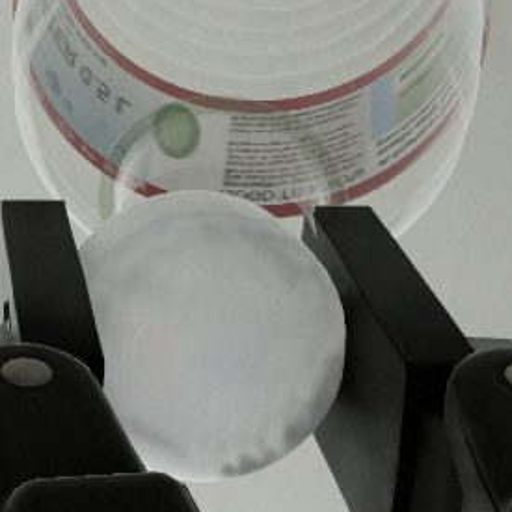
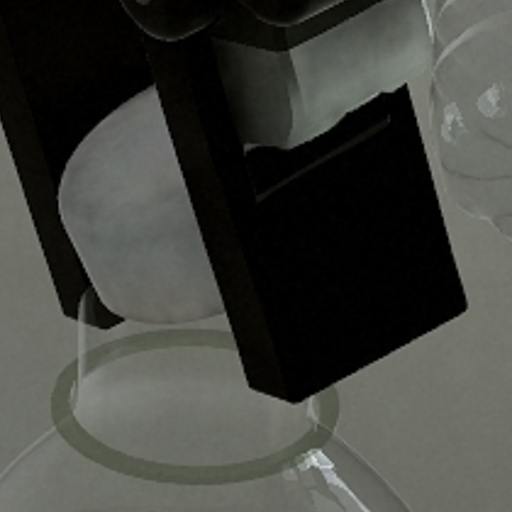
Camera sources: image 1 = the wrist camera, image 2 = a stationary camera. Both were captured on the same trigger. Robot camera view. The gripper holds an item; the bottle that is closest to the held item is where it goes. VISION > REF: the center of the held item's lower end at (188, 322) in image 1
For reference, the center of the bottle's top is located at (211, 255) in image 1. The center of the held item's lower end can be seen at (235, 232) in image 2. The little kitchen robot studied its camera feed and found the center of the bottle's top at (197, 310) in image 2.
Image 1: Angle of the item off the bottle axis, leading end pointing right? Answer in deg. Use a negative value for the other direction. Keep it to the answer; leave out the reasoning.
-12
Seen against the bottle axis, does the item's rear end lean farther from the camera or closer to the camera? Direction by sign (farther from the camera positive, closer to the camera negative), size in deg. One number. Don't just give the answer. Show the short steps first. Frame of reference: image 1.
Leading end at (188, 322)
10 mm back along its center line: (206, 349)
If it were straight, that would be at (178, 380)
The difference has a component of 30.1 px closer to the camera
At about 7.98 px/mm, that's 30.1 / 7.98 = 3.8 mm
Its rear end leans asin(3.8 / 10) = 22° that way, so its leading end points farther from the camera
So: -22
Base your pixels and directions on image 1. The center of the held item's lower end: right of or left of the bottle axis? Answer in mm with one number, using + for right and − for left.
-1.1
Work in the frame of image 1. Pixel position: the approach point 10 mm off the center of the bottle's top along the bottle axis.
(202, 308)
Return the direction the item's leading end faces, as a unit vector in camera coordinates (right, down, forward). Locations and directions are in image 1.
[0.02, -0.17, 0.98]
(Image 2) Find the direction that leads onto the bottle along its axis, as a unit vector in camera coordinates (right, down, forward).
[0.00, 0.89, 0.46]
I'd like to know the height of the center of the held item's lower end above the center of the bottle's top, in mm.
8.2
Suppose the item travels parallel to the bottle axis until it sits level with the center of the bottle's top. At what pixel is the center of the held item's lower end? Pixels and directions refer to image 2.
(233, 306)
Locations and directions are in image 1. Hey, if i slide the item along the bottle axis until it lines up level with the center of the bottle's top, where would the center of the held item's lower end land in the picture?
(196, 278)
